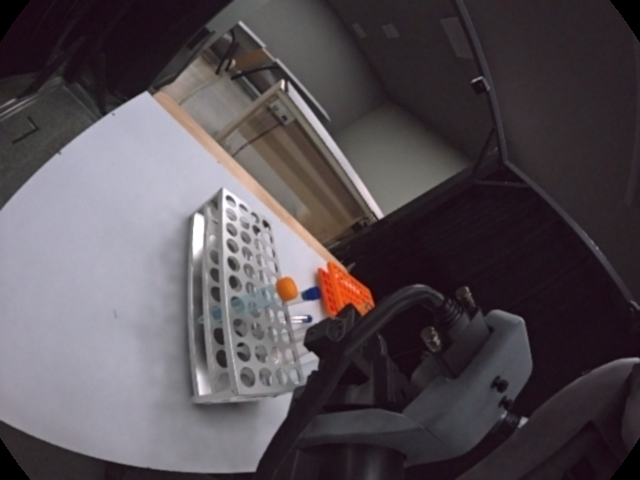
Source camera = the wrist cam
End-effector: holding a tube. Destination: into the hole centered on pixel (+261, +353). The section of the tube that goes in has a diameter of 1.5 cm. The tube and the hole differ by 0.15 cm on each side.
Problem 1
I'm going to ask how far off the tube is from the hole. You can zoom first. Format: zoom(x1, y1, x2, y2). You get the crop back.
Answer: zoom(210, 310, 310, 410)
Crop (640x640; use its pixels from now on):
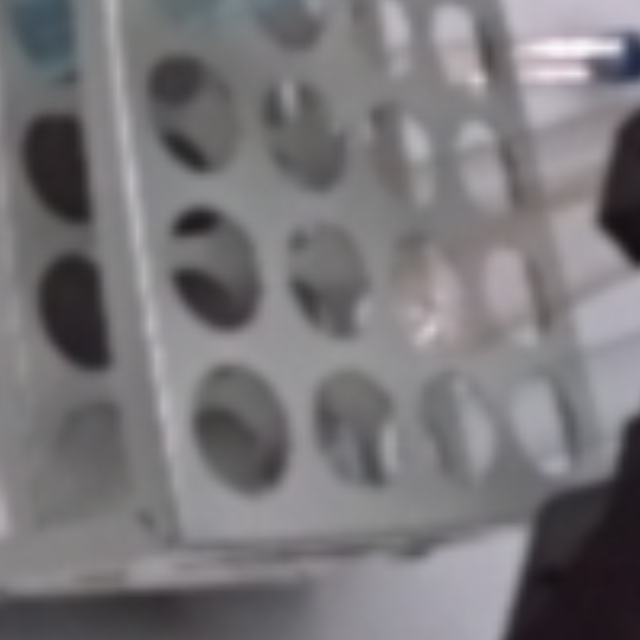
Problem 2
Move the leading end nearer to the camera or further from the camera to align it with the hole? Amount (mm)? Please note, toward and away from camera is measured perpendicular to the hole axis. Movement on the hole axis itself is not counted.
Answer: further, 6.5 mm
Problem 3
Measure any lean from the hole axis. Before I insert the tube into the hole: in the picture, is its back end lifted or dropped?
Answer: Lifted
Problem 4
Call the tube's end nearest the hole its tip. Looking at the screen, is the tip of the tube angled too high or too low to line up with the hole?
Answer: Too low
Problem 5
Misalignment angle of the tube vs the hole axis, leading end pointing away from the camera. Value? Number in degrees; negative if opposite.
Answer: -3
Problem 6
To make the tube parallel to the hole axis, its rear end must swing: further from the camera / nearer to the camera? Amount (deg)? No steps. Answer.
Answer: nearer, 3°
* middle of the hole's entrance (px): (329, 280)
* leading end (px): (409, 322)
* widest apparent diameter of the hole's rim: 121 px
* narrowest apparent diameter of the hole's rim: 78 px
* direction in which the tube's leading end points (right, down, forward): [-0.80, 0.55, 0.23]
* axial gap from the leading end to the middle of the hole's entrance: 17.1 mm
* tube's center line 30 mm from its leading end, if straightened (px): (580, 268)
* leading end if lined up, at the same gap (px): (414, 253)
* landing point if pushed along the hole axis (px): (323, 347)
